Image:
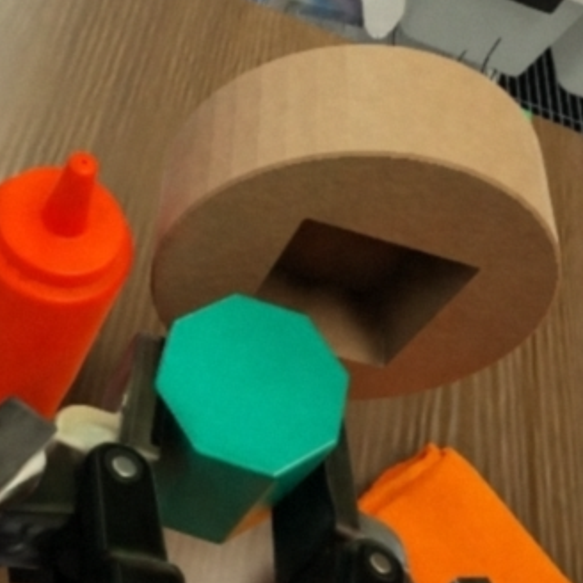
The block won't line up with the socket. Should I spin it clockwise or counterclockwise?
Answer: Spin it 4° clockwise.

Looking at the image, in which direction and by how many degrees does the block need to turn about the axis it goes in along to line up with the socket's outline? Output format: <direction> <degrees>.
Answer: clockwise 4

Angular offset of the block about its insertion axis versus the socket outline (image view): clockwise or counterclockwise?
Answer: counterclockwise

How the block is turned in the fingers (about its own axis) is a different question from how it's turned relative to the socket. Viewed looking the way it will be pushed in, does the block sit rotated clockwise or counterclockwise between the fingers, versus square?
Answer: counterclockwise

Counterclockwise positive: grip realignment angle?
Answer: -10°

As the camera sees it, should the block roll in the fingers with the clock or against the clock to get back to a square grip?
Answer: with the clock

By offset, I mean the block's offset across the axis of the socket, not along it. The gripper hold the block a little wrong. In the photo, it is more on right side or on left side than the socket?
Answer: Left side

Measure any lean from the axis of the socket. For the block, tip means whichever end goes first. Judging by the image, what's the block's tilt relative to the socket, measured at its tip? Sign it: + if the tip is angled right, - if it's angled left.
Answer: 7°

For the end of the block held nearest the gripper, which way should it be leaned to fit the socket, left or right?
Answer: right
